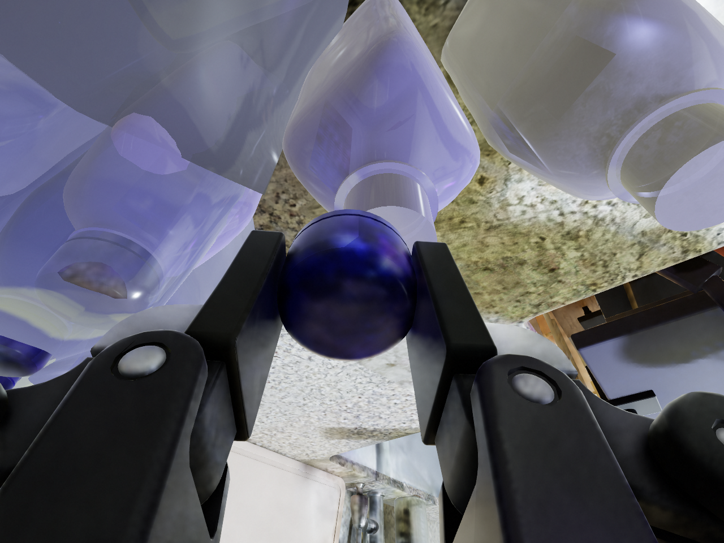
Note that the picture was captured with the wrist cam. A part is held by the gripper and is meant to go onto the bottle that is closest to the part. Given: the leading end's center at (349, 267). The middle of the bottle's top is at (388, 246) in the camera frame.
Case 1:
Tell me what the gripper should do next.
Swing the part's back end 15° away from the camera, pivoting on its leading end. Shift the part 10.1 mm right and 0.7 mm away from the camera. Then guide it straight on.

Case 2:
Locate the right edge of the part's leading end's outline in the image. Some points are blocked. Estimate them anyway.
(411, 266)

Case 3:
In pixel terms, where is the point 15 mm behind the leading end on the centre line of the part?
(348, 301)

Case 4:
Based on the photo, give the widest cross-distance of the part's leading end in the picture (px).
123 px

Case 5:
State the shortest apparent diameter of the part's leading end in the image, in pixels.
108 px

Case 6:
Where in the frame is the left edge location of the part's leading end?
(288, 268)

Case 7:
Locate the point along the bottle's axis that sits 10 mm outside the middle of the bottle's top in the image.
(390, 272)

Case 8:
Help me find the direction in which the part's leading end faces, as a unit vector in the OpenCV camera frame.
[-0.01, -0.49, 0.87]

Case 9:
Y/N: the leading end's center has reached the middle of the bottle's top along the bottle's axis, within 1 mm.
no

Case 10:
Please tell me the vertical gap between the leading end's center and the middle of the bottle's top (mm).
8.9 mm

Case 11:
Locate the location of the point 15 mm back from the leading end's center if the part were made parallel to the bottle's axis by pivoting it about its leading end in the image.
(346, 314)

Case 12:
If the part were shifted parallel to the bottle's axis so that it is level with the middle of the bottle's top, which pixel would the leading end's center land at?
(351, 244)
